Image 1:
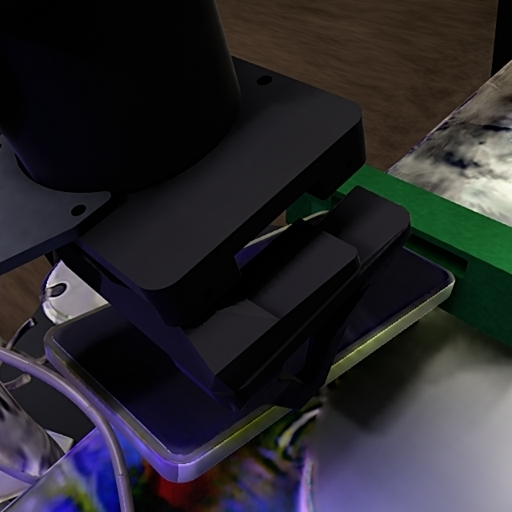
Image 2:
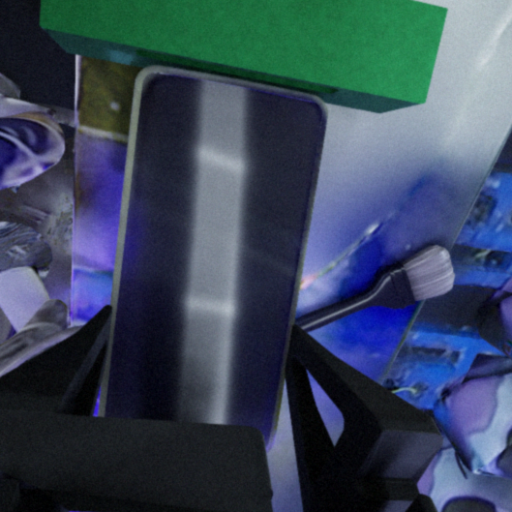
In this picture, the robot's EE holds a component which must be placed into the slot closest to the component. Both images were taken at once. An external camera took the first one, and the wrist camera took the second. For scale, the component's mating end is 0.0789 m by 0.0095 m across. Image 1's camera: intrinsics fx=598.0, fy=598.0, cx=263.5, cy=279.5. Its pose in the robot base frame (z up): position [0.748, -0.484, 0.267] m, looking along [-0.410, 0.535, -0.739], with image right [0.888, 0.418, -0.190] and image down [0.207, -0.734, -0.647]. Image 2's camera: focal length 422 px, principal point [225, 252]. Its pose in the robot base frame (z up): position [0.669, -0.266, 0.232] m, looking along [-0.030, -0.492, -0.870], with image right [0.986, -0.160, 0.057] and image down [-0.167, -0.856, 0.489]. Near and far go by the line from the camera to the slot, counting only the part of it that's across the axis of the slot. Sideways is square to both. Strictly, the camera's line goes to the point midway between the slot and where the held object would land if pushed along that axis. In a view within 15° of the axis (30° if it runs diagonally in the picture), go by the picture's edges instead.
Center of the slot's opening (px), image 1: [393, 234]
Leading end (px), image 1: [389, 246]
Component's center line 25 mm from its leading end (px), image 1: [357, 263]
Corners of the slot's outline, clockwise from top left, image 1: [331, 194], [468, 260], [463, 279], [329, 211]
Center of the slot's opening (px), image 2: [238, 72]
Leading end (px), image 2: [236, 81]
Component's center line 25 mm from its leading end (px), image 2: [228, 144]
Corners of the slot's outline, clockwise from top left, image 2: [134, 48], [340, 89], [331, 93], [136, 55]
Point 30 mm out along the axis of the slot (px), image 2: [226, 151]
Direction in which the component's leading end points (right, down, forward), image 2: [0.14, -0.98, -0.13]
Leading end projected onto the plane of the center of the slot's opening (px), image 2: [237, 76]
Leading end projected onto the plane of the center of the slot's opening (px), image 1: [391, 245]
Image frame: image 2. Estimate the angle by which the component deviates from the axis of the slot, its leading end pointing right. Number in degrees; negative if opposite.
-1
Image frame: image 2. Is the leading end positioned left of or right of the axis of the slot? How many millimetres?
0.3 mm left
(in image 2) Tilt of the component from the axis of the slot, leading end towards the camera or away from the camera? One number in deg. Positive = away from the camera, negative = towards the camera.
4
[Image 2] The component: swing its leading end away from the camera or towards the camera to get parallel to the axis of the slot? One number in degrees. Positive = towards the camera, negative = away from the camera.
4
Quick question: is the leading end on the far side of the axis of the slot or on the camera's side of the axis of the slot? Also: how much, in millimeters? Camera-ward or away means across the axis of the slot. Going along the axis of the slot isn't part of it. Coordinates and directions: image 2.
6.3 mm to the far side
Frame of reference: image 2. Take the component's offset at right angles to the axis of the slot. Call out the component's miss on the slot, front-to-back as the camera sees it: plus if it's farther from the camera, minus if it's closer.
+6.3 mm
